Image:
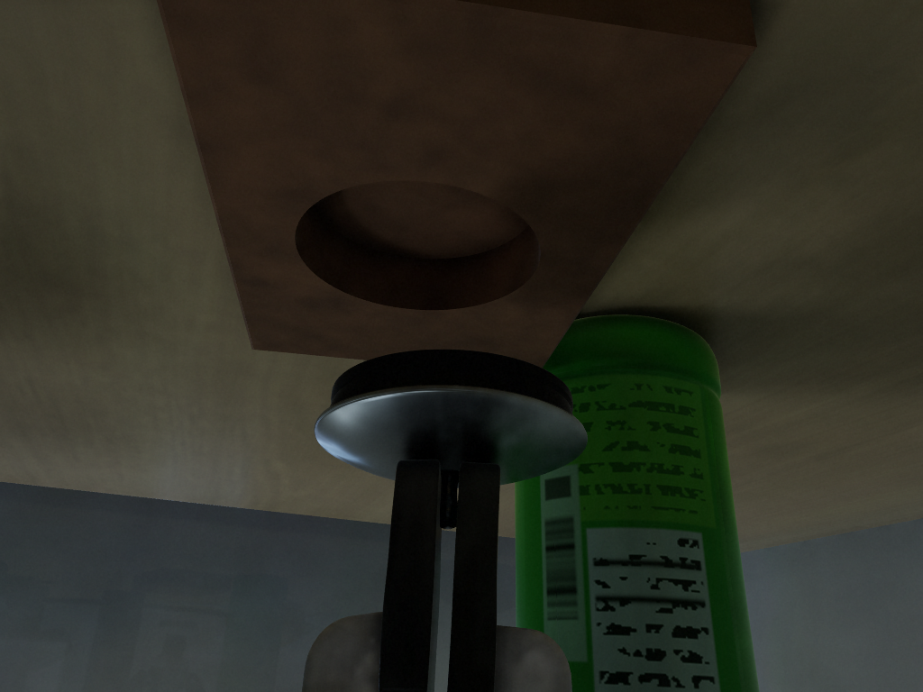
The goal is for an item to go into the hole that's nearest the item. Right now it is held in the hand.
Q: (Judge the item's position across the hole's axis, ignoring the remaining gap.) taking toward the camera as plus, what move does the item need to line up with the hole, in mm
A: -3 mm
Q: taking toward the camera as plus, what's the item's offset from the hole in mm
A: +3 mm
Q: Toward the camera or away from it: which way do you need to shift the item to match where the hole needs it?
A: Away
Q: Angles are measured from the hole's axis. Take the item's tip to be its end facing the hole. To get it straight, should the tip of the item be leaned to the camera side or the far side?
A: Lean it 3° to the camera side.
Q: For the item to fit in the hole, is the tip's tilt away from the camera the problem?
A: Yes
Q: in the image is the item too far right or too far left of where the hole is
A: too far right
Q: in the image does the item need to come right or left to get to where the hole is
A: left
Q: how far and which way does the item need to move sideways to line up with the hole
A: 9 mm left
